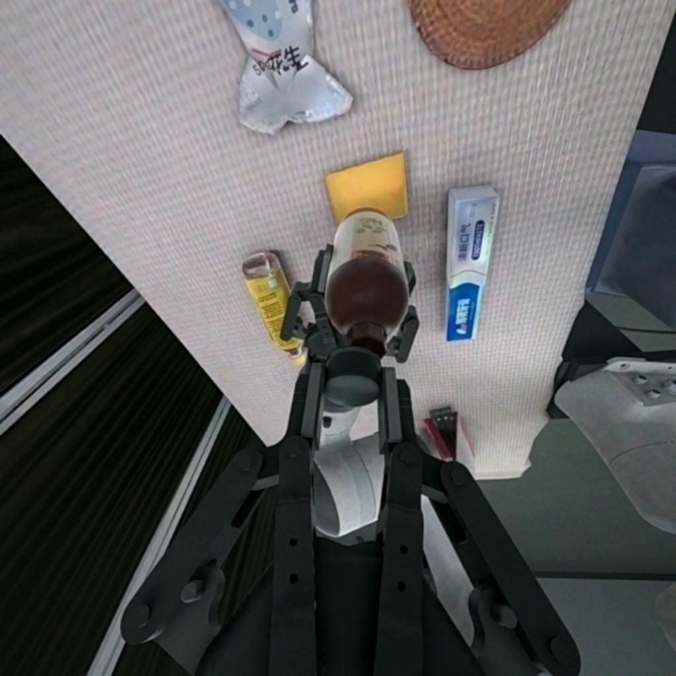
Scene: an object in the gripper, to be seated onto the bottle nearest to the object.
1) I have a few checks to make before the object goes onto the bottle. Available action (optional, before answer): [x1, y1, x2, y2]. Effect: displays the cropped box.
[290, 300, 410, 420]
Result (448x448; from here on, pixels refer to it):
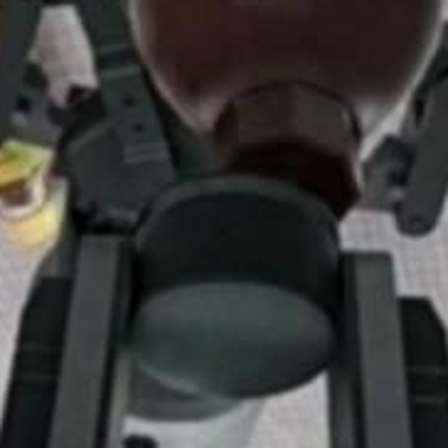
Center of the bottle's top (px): (287, 190)
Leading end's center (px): (235, 241)
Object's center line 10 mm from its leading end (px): (233, 298)
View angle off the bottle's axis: 43°
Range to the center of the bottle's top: 16.9 cm
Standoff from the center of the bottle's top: 17.2 mm
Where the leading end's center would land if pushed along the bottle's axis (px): (237, 161)
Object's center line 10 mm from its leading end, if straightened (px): (234, 294)
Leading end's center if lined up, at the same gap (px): (288, 271)
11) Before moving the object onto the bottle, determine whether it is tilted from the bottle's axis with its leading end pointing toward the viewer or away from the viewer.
Toward
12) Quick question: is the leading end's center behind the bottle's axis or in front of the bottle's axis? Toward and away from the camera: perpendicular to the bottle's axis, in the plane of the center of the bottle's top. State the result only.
In front
